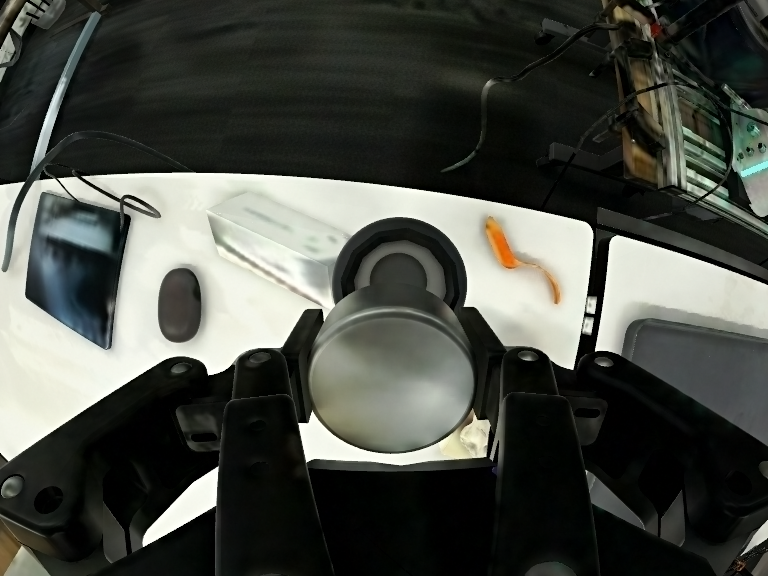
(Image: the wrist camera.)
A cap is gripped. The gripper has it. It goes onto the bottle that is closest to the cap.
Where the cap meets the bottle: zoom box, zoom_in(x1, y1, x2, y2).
zoom_in(210, 120, 600, 510)
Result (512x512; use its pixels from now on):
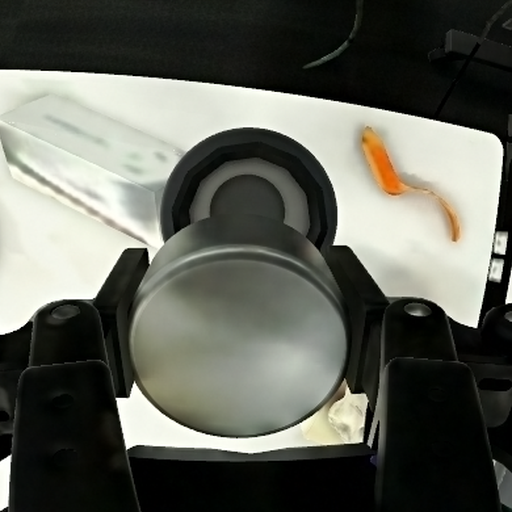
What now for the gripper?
Swing the cap's back end 14.3° up in the image, pivoting on its leading end. Shift the cap 3.0 mm right and 22.0 mm up in the image. Then slide it straight on.
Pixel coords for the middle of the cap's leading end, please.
[238, 306]
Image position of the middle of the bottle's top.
[249, 219]
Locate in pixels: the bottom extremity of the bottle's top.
[249, 298]
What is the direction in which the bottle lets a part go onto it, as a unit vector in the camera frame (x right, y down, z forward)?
[0.04, -0.03, 1.00]
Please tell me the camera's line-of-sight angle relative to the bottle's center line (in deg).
1.6°
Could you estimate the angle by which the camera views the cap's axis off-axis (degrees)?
26.9°
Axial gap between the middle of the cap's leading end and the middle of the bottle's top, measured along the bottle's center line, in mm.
Hard to tell from nearly end-on: probably 5 to 18 mm. A side view would settle it.
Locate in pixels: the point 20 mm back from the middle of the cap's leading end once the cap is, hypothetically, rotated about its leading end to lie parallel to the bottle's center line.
[237, 327]
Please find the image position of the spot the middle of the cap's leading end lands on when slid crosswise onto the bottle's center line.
[250, 221]
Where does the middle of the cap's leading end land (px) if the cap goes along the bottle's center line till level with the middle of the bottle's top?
[239, 298]
